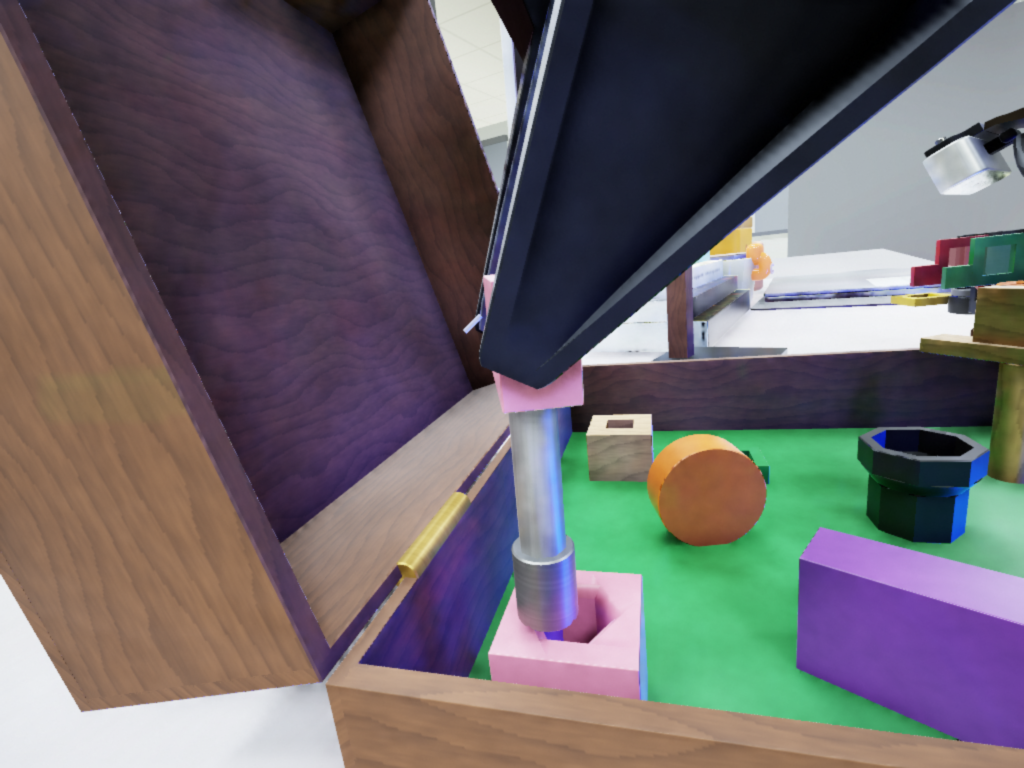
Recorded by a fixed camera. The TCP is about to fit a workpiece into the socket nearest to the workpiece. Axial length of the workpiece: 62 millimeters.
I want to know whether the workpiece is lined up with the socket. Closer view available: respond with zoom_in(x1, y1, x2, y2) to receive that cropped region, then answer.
zoom_in(370, 390, 720, 740)
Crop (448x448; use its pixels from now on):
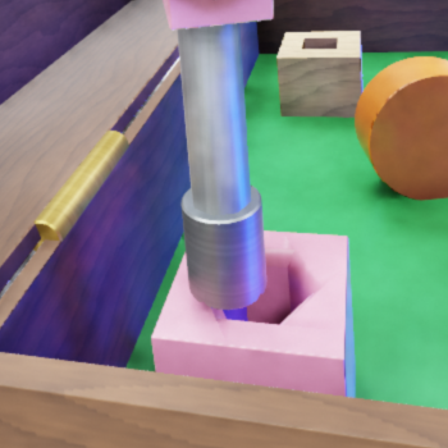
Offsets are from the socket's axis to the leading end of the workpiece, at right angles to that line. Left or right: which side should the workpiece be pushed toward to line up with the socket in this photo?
right
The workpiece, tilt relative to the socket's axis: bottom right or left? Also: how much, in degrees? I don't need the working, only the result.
1° left
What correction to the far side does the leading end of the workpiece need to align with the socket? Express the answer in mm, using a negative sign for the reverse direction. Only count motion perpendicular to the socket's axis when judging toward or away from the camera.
+2
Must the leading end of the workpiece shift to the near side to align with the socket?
No
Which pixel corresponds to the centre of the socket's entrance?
(258, 281)
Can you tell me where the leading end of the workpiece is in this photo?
(227, 283)
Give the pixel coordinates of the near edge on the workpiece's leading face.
(229, 311)
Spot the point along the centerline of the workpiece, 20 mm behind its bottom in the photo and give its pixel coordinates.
(218, 159)
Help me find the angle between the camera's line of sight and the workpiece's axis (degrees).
52
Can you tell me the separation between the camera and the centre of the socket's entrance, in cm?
10.7 cm
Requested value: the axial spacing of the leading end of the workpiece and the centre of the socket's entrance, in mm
2
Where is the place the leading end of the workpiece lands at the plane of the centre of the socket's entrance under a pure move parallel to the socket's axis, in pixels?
(228, 294)
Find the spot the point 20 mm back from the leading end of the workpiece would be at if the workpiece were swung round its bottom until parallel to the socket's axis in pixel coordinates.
(214, 159)
